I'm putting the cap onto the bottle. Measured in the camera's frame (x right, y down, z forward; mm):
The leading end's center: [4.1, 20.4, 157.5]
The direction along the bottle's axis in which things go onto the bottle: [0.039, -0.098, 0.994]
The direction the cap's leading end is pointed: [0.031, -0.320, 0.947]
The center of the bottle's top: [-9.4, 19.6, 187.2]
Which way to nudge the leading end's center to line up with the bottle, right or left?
left
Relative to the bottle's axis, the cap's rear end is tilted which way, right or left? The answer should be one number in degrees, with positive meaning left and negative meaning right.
0
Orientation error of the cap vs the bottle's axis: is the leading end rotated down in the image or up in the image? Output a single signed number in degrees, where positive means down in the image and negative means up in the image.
-13
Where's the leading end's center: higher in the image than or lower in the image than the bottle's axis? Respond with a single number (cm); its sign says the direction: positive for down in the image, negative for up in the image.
-0.2
